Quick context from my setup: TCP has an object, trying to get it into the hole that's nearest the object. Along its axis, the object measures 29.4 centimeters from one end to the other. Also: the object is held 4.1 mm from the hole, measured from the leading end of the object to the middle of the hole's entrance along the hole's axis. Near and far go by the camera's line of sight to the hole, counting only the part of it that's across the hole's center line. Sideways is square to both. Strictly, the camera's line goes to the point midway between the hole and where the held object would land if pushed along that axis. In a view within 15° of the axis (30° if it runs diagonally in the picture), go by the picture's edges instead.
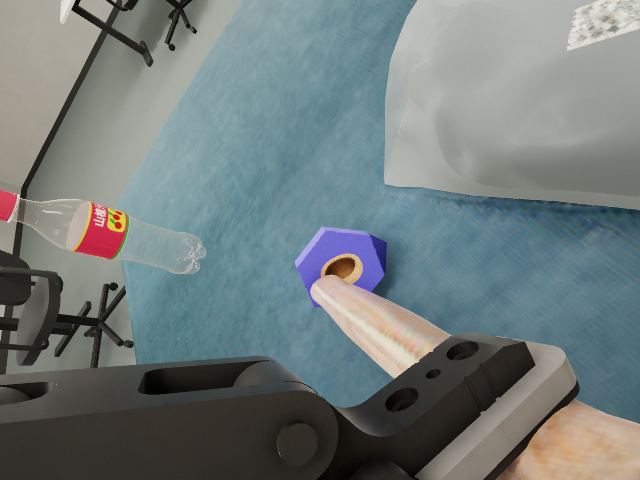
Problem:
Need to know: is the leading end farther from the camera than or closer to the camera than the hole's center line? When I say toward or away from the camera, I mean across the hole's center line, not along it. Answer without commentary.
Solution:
Farther
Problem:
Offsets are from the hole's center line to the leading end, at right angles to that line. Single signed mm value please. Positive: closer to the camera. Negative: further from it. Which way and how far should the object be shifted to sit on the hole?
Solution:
4.1
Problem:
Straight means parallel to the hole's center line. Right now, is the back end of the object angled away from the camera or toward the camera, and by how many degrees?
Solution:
Toward the camera, 12 degrees
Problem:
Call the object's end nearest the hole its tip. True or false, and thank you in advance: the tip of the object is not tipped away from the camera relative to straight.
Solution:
False
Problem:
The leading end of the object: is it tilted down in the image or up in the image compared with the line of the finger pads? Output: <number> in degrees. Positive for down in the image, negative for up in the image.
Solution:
0
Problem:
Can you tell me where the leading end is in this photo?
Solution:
[326, 288]
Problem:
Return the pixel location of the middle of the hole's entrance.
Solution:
[341, 271]
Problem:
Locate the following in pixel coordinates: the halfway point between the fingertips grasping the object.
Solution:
[532, 425]
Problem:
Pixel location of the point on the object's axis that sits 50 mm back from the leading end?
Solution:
[339, 298]
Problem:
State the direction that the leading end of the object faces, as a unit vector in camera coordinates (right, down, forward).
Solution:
[-0.16, 0.00, 0.99]
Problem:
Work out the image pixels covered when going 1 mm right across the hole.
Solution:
1.2
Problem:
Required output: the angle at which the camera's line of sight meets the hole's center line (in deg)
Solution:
23 degrees
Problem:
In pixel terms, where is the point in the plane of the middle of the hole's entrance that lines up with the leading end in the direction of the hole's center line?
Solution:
[325, 287]
